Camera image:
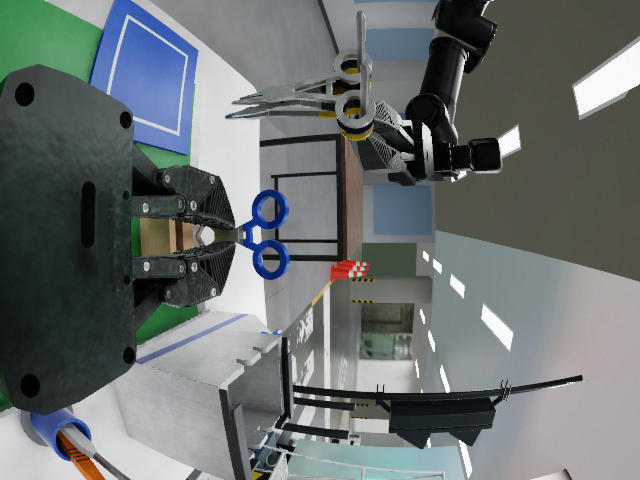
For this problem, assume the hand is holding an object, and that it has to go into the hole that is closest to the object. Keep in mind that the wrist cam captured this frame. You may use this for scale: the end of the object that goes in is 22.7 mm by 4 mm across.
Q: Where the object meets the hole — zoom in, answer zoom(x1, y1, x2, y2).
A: zoom(170, 140, 330, 300)
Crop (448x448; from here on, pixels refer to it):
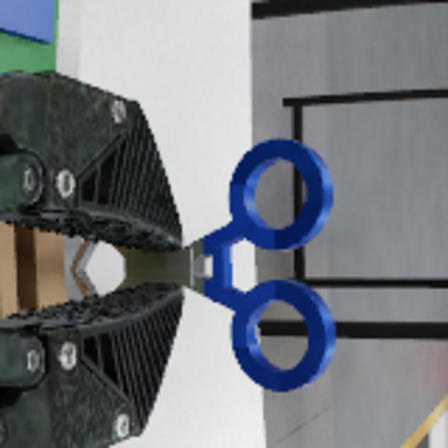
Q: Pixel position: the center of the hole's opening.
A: (25, 261)
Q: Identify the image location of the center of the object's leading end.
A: (74, 269)
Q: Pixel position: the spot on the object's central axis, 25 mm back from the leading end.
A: (140, 268)
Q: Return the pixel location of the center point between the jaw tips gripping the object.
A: (159, 267)
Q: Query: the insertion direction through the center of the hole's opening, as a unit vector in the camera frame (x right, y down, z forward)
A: [-0.97, 0.01, 0.23]
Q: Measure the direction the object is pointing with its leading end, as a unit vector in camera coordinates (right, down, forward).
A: [-0.94, 0.01, 0.33]
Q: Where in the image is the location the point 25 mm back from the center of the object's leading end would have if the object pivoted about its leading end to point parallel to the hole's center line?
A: (146, 267)
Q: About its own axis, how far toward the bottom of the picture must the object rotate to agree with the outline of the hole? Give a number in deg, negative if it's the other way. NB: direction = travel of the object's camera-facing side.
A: 3
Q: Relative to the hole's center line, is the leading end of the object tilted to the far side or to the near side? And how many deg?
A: 6° to the far side
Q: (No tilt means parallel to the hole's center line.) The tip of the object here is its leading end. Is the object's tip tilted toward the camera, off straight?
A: No.
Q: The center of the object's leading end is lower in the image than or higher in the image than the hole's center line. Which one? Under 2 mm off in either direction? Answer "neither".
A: Lower
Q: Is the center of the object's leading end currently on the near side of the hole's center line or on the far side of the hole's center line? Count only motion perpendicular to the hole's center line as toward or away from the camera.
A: Far side
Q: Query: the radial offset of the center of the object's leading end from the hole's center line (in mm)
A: 18.8
